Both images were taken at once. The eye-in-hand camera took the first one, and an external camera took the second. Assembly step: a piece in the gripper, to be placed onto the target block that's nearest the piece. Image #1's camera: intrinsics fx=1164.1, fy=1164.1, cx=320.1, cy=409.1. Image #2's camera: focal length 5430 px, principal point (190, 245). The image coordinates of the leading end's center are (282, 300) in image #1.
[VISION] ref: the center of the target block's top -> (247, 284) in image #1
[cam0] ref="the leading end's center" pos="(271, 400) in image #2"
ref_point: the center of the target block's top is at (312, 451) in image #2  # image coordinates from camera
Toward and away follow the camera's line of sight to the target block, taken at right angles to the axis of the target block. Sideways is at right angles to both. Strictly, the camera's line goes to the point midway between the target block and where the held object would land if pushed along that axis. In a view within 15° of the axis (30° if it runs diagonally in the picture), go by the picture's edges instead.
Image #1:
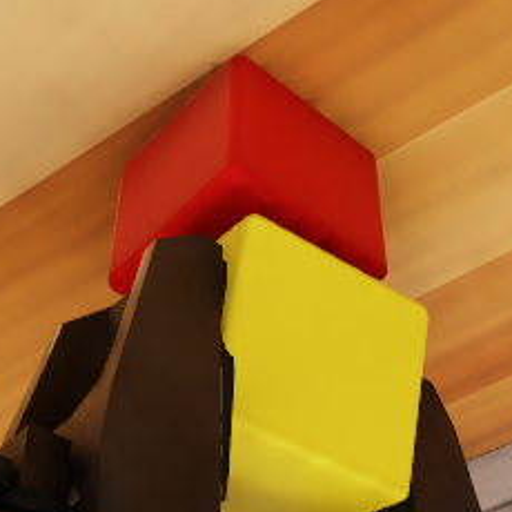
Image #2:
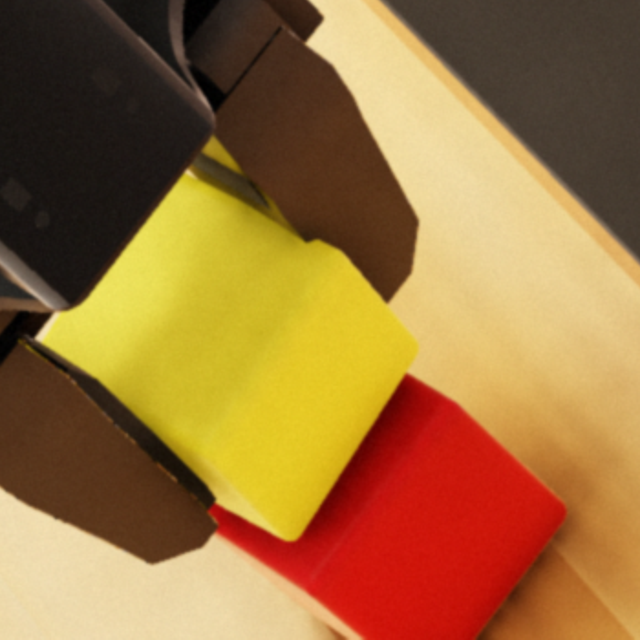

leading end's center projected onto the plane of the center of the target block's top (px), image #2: (297, 424)
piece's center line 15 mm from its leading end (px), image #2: (227, 351)

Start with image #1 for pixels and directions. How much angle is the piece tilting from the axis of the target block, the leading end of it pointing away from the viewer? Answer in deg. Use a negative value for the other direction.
-13

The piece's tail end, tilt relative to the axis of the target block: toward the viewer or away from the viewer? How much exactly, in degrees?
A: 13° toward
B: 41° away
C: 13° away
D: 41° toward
C

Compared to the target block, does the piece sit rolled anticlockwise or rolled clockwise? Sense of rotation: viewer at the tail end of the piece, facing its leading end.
anticlockwise

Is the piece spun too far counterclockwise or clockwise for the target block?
Counterclockwise
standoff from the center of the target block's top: 6.1 mm
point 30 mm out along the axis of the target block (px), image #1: (247, 448)
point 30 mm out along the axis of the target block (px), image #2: (178, 330)

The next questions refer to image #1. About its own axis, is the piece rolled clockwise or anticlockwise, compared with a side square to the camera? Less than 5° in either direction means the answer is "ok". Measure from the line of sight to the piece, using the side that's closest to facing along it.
clockwise
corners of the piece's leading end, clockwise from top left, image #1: (139, 295), (251, 206), (433, 306), (307, 376)

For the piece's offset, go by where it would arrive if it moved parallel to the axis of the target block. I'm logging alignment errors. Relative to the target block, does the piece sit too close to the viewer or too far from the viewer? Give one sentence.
It sits too close to the viewer.

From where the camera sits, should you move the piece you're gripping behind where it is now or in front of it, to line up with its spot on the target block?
Behind
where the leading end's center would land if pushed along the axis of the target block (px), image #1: (281, 270)
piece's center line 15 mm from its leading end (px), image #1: (265, 394)

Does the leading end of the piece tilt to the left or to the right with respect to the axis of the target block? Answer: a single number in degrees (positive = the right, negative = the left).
+9

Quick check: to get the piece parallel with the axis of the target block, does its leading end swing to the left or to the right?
left

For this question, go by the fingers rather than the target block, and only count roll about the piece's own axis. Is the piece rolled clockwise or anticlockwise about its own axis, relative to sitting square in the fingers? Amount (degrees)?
6° anticlockwise
